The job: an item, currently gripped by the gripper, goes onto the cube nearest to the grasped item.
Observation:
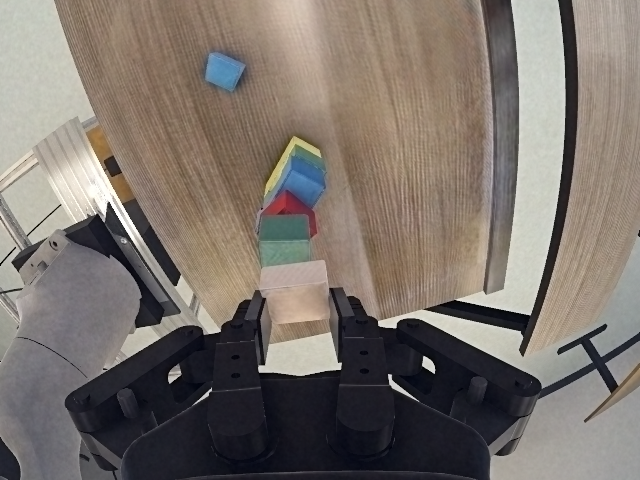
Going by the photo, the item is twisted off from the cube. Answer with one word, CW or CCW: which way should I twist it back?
CW
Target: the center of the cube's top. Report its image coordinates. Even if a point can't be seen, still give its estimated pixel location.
[285, 260]
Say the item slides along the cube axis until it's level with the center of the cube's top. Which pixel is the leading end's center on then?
[296, 249]
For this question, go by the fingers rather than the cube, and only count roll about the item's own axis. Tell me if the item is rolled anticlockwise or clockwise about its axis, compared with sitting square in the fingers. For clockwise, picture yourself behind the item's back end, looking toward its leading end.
anticlockwise
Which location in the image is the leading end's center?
[297, 282]
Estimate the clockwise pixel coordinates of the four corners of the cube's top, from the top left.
[257, 241], [310, 239], [311, 278], [262, 280]
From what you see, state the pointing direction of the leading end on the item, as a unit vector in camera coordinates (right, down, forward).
[-0.06, -0.66, 0.75]
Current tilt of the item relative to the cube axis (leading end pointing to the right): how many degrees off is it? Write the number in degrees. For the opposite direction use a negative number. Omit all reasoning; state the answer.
0.5
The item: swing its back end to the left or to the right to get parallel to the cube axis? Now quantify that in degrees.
right, 0.5 deg
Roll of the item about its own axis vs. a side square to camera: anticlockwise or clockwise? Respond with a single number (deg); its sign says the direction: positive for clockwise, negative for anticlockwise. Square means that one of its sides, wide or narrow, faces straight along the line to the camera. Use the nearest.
-9.1
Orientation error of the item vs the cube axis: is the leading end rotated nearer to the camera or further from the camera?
nearer
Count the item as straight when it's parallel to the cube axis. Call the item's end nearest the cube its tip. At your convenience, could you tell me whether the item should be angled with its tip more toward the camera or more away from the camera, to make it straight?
Away
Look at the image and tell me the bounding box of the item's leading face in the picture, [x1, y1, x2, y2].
[260, 258, 330, 302]
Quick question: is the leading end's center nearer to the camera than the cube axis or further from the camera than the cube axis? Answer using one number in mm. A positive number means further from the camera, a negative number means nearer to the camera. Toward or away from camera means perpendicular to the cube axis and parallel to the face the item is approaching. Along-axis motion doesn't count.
-8.4
